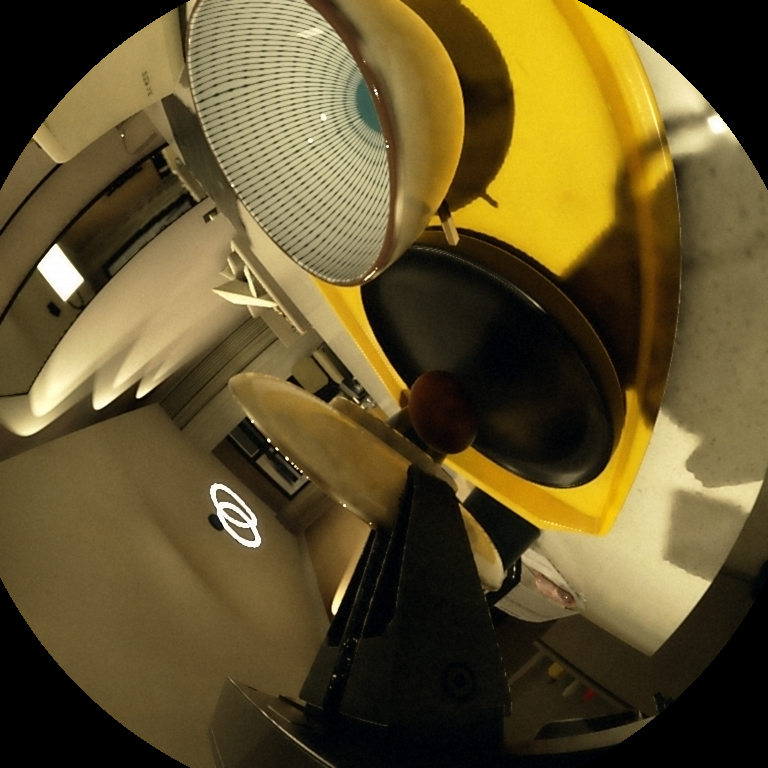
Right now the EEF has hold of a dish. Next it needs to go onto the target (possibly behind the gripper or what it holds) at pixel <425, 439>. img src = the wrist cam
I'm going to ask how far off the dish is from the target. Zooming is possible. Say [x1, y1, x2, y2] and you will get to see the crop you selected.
[290, 370, 480, 560]
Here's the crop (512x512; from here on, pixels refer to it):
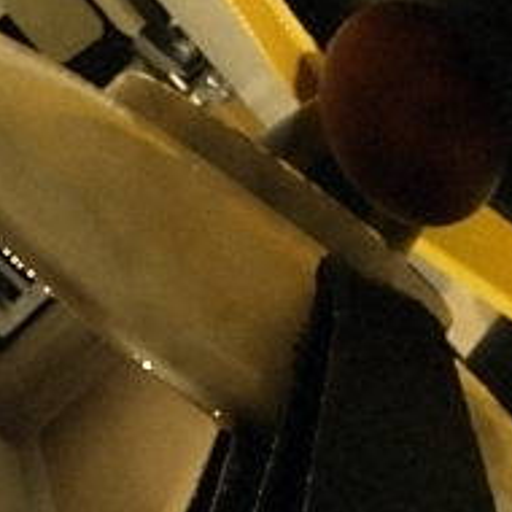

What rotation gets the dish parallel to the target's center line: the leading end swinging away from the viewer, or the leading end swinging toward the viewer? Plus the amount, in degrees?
0 deg

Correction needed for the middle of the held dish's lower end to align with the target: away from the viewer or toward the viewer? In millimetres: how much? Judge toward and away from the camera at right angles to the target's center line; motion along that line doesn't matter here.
Hard to tell from this view: probably between 11 mm away and 24 mm away. I'd look again from closer, or from another side.

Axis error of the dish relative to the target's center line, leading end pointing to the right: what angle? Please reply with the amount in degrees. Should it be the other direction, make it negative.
-8

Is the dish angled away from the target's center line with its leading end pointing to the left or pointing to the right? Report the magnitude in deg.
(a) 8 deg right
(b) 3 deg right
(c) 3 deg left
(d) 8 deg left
d
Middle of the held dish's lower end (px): [287, 202]
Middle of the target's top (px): [363, 186]
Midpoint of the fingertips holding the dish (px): [311, 305]
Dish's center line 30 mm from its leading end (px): [199, 314]
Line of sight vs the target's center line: 79 deg
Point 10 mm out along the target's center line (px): [334, 216]
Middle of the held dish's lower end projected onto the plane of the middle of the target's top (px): [343, 146]
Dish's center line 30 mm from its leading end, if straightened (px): [185, 301]
